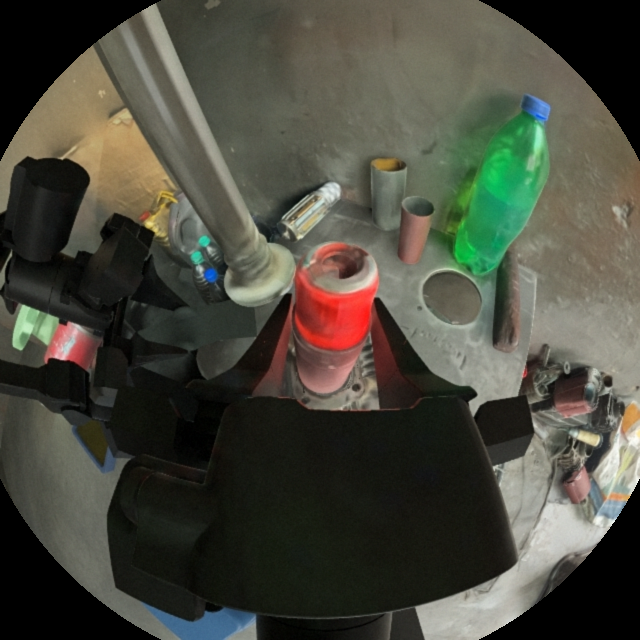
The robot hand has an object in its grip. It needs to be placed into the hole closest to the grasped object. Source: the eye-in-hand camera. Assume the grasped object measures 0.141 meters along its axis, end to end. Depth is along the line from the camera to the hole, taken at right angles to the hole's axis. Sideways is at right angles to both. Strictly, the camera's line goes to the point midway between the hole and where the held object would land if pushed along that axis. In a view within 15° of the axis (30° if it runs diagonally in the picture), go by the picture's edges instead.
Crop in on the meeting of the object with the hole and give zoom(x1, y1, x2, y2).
zoom(210, 220, 410, 420)
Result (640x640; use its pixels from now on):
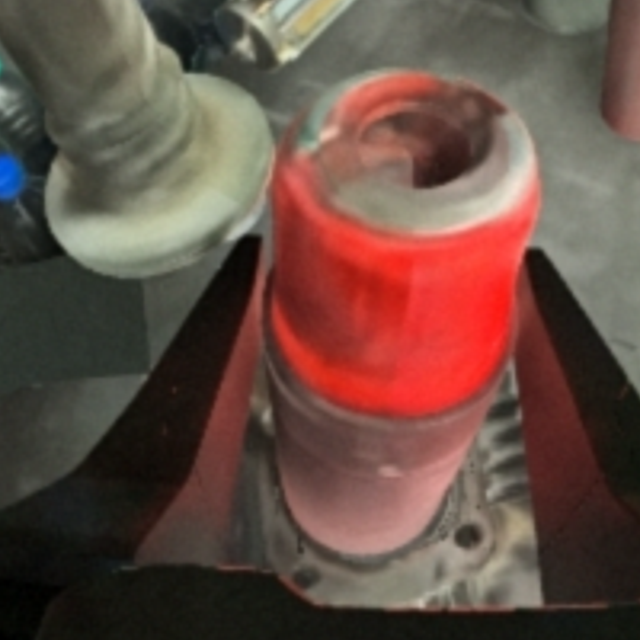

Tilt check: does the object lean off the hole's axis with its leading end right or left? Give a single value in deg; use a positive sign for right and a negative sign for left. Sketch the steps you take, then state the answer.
Leading end at [362, 477]
50 mm back along its center line: [374, 408]
If it were straight, that would be at [332, 425]
The difference has a component of 44.9 px right
At about 4.34 px/mm, that's 44.9 / 4.34 = 10.3 mm
Its rear end leans asin(10.3 / 50) = 12° that way, so its leading end points left
Answer: -12
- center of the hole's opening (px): [369, 485]
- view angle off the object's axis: 19°
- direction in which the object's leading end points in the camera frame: [-0.04, 0.50, 0.87]

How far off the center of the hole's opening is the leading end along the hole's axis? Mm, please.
Can't tell exactly from this far: probably 0 to 18 mm. A closer look would settle it.
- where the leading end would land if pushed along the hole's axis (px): [368, 487]
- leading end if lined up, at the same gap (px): [363, 475]
